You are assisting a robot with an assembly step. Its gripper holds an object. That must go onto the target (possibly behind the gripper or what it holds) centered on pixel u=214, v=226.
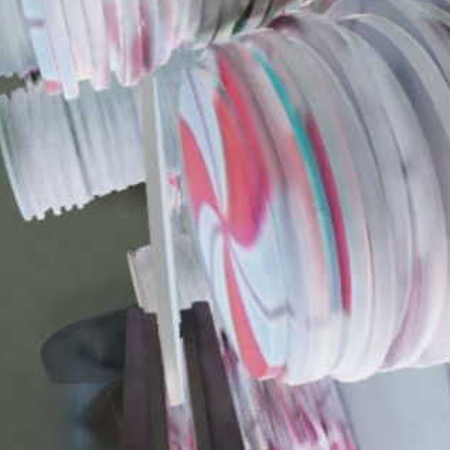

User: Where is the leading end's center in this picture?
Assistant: (169, 240)
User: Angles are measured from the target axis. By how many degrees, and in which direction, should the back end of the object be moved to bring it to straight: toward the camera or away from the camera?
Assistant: 8°, toward the camera
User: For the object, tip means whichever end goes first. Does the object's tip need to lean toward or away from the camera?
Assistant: It needs to lean away from the camera.
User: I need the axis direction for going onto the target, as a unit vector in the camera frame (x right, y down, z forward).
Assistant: [0.97, -0.24, 0.00]
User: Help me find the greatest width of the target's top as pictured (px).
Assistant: 320 px
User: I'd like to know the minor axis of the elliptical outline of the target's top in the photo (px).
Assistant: 62 px
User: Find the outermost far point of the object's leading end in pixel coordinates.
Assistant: (171, 242)
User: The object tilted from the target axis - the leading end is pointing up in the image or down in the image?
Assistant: Down
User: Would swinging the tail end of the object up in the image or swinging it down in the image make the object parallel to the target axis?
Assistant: Down
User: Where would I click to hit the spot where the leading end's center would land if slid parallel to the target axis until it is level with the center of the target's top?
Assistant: (219, 228)
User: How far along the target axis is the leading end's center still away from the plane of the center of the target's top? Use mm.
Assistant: 15.9 mm
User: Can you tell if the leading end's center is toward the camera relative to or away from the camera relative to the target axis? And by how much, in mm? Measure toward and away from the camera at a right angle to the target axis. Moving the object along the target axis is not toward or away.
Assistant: Can't tell exactly from this view: somewhere between 10.0 mm toward and 0.0 mm. I'd look again from closer, or from another side.
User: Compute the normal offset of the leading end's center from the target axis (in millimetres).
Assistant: 7.7 mm
